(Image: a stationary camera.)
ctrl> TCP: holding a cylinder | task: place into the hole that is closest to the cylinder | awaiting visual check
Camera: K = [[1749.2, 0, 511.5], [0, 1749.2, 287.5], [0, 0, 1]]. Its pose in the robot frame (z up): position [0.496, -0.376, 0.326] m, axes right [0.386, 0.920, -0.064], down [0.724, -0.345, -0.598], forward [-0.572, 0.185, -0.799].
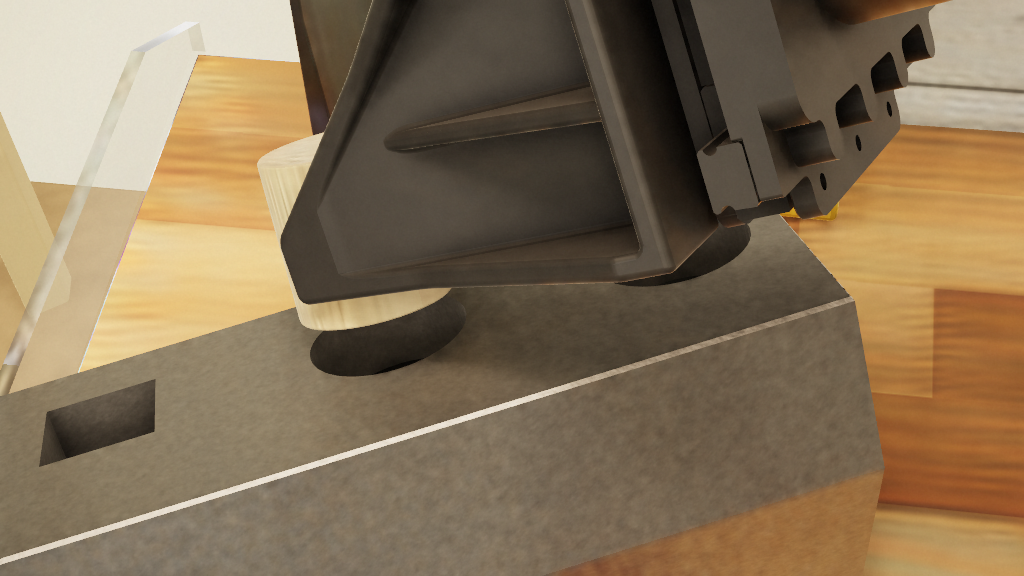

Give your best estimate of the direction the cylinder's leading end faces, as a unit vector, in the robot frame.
[0.61, -0.07, -0.79]
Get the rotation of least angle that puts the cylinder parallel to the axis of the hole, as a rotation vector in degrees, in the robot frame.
[3, 10, 2]
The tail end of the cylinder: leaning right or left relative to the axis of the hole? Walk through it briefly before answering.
Leading end at (377, 302)
10 mm back along its center line: (363, 249)
If it were straight, that would be at (361, 252)
The difference has a component of 2.7 px right
At about 5.76 px/mm, that's 2.7 / 5.76 = 0.5 mm
Its tail end leans asin(0.5 / 10) = 3° that way, so its leading end points left
Answer: right
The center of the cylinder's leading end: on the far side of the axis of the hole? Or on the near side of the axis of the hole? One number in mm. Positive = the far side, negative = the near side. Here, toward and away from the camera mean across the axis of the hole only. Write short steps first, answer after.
Leading end at (377, 302), hole at (388, 333)
Gap along the axis ≈ 5.4 mm
Pushed straight in, it lands at (385, 329)
Its miss has a component of 4.7 px to the far side
Scale that way ≈ 2.45 px/mm
Offset = 4.7 / 2.45 = 1.9 mm
Answer: 1.9
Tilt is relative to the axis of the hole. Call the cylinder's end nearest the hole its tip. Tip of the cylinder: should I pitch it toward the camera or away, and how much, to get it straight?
Away, 10°
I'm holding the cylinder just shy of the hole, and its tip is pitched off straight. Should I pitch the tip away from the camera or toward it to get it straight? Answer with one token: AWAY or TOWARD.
AWAY
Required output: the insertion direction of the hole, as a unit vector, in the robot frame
[0.48, 0.00, -0.88]
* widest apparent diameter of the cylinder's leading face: 158 px
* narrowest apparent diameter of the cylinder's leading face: 40 px
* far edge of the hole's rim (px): (377, 301)
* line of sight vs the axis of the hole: 64 deg
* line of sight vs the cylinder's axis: 75 deg
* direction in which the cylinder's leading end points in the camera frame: [0.23, 0.94, 0.27]
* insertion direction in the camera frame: [0.24, 0.87, 0.43]
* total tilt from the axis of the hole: 10 deg
